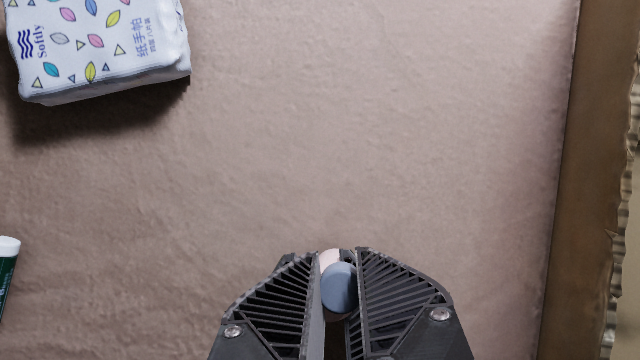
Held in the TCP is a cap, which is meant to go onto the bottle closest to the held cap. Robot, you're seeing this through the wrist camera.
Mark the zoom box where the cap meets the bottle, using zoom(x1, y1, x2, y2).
zoom(260, 200, 400, 340)
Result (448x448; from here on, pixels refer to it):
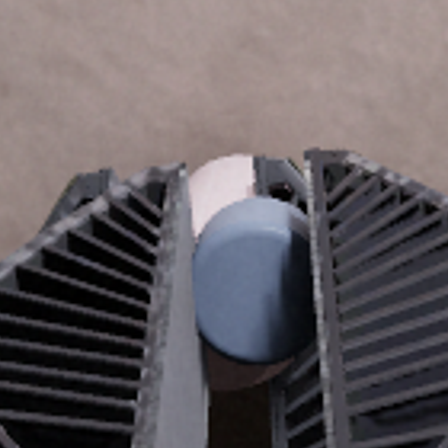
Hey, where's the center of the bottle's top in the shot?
(224, 340)
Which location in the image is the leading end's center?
(260, 262)
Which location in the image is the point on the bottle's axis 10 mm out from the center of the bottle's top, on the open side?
(221, 366)
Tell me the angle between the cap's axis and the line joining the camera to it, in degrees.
13°
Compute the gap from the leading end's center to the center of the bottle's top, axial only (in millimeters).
1.0 mm
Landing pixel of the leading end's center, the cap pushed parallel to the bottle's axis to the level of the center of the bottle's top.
(260, 260)
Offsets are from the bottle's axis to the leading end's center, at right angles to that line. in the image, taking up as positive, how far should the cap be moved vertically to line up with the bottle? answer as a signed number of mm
-9.1 mm
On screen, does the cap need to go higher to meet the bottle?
No
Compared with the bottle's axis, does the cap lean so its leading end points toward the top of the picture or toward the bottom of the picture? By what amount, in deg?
0°
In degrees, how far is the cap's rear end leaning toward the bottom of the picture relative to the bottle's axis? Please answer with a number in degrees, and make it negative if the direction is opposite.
0
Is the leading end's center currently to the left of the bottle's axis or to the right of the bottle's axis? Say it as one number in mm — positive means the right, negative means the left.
4.0
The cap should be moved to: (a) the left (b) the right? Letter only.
a
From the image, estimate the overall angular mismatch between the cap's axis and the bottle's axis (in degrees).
1°
